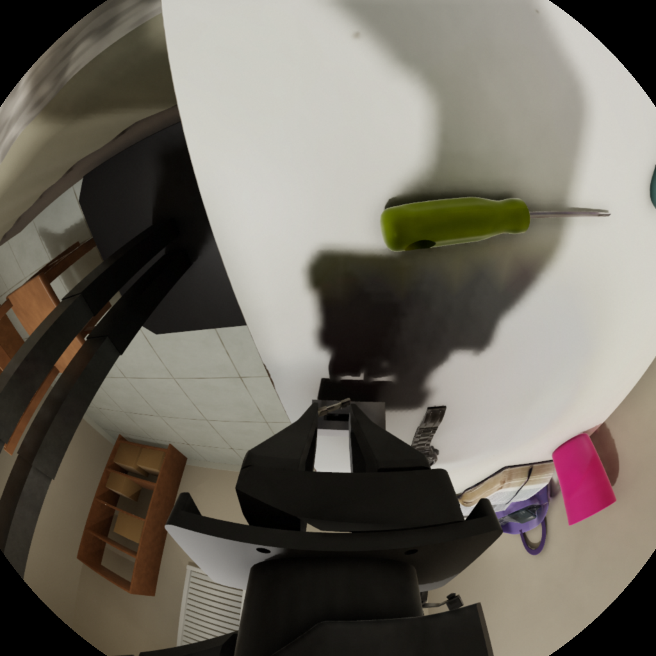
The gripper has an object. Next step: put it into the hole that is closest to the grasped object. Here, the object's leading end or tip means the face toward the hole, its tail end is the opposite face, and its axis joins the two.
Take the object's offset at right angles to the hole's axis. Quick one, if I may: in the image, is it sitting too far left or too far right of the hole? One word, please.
left
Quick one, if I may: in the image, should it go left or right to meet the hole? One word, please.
right
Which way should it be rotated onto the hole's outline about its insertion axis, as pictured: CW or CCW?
CW
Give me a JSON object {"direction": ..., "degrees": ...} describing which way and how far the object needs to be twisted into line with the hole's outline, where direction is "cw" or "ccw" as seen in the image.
{"direction": "cw", "degrees": 23}
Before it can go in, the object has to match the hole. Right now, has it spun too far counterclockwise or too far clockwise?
counterclockwise
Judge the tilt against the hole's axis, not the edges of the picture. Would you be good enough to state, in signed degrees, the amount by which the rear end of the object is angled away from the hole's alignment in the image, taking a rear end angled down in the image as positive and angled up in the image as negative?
-6°
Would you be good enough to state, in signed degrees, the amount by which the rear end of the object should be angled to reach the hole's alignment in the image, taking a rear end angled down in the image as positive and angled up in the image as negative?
+6°
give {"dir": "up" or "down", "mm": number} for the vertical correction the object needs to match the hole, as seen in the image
{"dir": "down", "mm": 3.5}
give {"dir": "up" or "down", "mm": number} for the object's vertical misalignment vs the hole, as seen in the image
{"dir": "up", "mm": 3.5}
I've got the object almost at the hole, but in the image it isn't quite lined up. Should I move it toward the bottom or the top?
bottom
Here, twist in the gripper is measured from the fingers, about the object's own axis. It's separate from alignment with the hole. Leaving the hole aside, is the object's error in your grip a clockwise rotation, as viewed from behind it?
No
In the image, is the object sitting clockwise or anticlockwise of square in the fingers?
anticlockwise
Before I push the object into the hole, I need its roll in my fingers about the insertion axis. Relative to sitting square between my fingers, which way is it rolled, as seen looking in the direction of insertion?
Counterclockwise
